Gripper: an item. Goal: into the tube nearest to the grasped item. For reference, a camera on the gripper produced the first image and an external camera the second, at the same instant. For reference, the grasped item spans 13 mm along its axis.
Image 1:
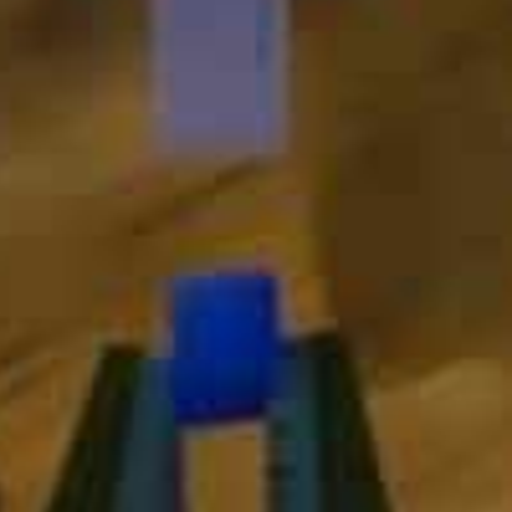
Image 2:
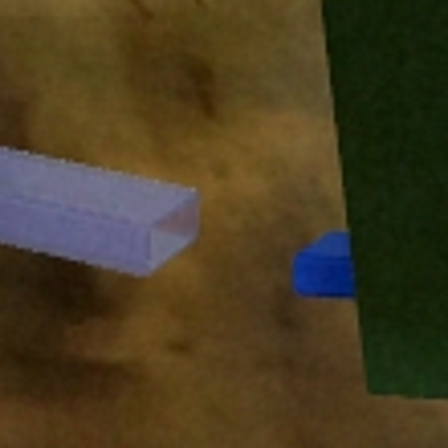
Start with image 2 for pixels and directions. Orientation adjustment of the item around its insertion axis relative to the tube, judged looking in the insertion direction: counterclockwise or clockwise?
counterclockwise
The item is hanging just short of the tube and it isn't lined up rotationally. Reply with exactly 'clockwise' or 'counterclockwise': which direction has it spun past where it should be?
clockwise
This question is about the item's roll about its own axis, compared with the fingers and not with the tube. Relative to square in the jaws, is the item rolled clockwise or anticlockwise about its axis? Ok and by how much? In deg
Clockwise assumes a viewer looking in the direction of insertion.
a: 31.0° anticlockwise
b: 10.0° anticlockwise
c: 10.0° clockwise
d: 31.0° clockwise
c
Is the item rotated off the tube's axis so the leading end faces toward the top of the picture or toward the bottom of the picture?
down
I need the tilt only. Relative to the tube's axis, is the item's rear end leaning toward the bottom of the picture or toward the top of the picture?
up
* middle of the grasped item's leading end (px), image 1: (221, 279)
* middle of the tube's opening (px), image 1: (219, 147)
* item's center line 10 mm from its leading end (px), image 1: (227, 386)
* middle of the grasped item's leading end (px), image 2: (311, 262)
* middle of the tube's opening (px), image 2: (173, 233)
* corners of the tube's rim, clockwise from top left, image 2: (150, 229), (198, 196), (195, 236), (147, 271)
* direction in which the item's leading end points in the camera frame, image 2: [-0.89, -0.06, 0.44]
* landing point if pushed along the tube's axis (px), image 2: (174, 231)
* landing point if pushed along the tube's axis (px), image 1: (220, 148)
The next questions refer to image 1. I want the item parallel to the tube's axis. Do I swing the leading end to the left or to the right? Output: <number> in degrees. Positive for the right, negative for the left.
+2.7
